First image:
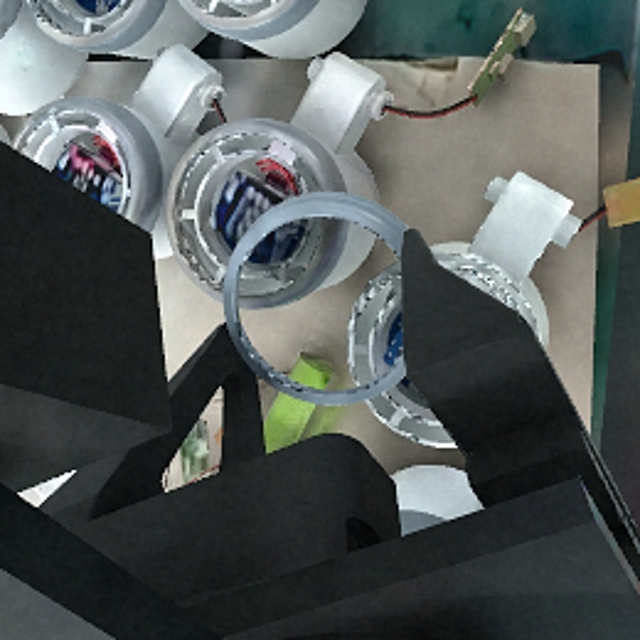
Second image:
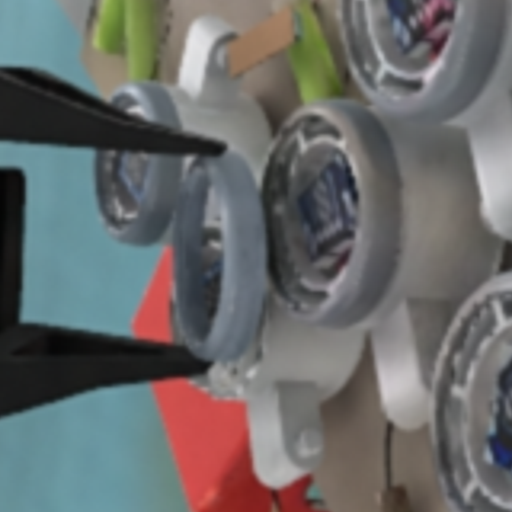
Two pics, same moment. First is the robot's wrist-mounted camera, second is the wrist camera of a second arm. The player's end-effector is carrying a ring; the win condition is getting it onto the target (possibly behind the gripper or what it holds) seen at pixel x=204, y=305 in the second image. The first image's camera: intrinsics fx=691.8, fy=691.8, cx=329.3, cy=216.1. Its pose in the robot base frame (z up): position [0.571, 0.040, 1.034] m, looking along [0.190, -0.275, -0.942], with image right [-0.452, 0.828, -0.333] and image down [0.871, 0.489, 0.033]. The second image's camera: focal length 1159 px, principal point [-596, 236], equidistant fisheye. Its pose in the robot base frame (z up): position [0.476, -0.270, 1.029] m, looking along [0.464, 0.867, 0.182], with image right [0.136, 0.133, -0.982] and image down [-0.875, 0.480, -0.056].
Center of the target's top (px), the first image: [435, 356]
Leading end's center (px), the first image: [330, 295]
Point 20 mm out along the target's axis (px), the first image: [420, 373]
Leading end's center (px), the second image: [231, 256]
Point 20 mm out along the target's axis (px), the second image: [150, 302]
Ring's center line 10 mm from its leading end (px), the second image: [200, 256]
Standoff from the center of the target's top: 8.1 mm
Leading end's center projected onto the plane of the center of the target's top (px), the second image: [253, 258]
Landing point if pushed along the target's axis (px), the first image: [339, 292]
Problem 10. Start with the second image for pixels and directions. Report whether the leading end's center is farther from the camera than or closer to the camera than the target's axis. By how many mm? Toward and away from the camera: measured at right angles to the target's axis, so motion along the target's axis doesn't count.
Closer, 29.8 mm
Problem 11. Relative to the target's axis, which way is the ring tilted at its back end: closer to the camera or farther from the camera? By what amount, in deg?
Farther, 11°
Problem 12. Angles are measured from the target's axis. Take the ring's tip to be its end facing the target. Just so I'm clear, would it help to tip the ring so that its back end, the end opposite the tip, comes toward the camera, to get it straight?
Yes
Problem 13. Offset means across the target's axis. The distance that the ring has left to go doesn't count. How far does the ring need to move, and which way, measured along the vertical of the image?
14.7 mm toward the bottom
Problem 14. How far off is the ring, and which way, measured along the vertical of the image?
14.7 mm toward the top
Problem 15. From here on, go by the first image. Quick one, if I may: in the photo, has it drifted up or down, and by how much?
Up, 16.9 mm
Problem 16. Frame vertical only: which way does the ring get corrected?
Toward the bottom
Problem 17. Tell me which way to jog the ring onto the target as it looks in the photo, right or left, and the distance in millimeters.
Right, 28.6 millimeters
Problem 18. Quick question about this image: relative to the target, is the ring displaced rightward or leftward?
It's displaced leftward.
